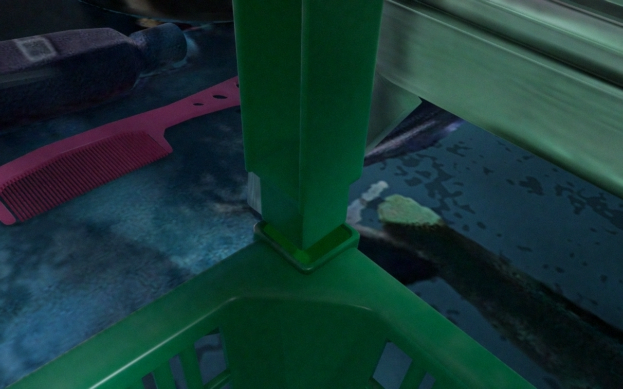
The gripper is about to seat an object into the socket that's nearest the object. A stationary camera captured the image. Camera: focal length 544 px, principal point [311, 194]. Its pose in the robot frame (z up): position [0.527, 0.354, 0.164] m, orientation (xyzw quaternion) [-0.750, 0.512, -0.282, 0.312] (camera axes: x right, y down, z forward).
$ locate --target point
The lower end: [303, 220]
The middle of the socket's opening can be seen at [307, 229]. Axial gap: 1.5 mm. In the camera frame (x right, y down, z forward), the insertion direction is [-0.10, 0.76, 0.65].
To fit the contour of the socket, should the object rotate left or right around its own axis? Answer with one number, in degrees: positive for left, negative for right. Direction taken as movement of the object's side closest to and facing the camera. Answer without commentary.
-1
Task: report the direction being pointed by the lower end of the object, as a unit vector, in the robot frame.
[0.09, -0.05, -0.99]
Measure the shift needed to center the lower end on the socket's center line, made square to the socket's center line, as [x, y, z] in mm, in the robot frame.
[-1.5, -1.7, 0.0]
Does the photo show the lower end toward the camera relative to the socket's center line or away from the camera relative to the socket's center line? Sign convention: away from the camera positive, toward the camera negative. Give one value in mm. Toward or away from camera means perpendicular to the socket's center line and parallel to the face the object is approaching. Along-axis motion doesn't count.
1.9
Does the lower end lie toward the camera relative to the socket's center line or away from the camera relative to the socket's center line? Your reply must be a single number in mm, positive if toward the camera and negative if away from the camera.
-1.9
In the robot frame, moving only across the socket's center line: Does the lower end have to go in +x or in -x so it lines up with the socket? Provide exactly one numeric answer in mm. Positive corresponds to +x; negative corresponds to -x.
-1.5
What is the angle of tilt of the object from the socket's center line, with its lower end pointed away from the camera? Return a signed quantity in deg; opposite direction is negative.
5
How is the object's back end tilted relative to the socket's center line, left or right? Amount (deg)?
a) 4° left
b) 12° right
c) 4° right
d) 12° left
a
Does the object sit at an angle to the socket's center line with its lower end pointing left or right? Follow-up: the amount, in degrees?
4° right
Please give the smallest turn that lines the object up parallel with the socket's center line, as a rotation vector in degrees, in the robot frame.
[3, 5, 0]
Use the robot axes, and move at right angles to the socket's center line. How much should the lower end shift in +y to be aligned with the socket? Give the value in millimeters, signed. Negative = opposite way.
-1.7
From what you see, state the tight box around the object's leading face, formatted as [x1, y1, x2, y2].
[259, 189, 348, 255]
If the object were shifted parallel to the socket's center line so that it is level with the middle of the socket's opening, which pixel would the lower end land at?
[303, 224]
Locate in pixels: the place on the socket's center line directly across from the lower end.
[307, 225]
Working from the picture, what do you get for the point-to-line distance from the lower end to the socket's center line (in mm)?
2.2
